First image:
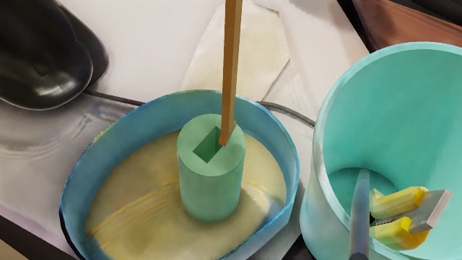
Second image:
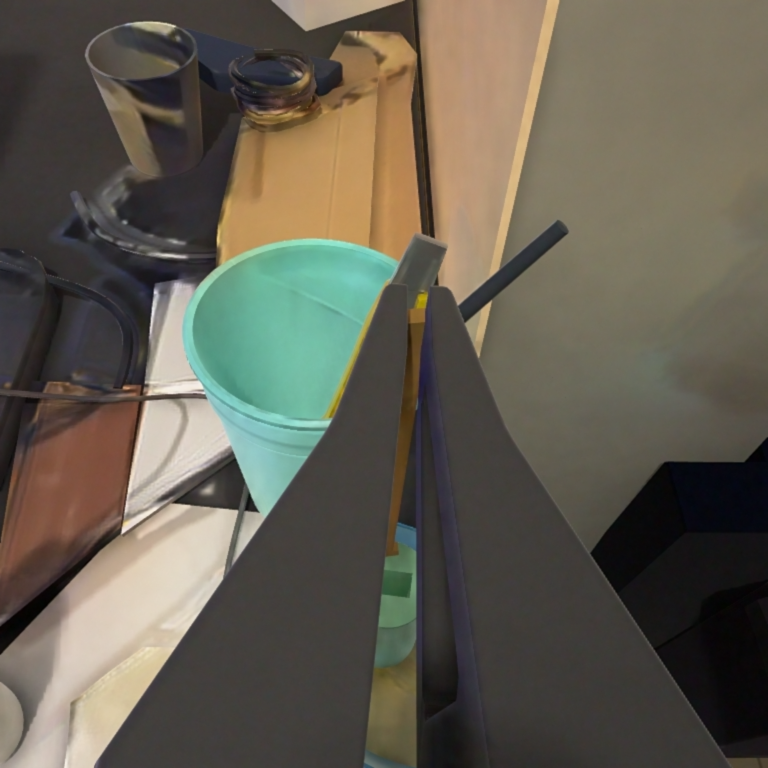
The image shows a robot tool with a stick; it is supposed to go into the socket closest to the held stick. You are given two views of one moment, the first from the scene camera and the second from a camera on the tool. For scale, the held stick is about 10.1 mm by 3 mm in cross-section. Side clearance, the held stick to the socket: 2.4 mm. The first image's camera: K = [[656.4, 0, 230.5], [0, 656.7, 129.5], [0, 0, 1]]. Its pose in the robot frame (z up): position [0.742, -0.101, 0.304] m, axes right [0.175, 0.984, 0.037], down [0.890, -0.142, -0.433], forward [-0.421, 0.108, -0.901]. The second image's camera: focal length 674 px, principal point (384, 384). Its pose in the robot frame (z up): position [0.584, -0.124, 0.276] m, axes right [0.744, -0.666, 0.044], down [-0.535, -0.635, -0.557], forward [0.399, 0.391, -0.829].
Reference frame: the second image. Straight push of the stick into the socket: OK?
Not yet. Roll the stick 14.7° clockwise, as seen from its top. Shift the stick 3 mm right and 5 mm towards the camera. Then slide it straight in.
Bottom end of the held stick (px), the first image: (227, 134)
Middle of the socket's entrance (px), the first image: (211, 144)
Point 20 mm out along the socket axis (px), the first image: (212, 121)
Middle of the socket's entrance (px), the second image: (387, 582)
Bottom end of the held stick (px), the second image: (381, 552)
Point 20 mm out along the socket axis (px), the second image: (391, 560)
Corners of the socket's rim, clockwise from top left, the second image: (365, 567), (412, 573), (410, 598), (362, 591)
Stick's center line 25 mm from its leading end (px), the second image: (385, 521)
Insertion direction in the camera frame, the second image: [-0.04, 0.56, 0.83]
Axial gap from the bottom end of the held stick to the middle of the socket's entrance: 11 mm
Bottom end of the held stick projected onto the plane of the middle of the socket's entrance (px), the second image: (380, 565)
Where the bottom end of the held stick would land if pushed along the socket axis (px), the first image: (226, 146)
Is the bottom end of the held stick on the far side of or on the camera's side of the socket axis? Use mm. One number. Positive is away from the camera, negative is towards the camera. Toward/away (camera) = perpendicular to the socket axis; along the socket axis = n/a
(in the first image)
-1
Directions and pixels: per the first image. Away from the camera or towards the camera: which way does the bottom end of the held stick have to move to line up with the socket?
Away
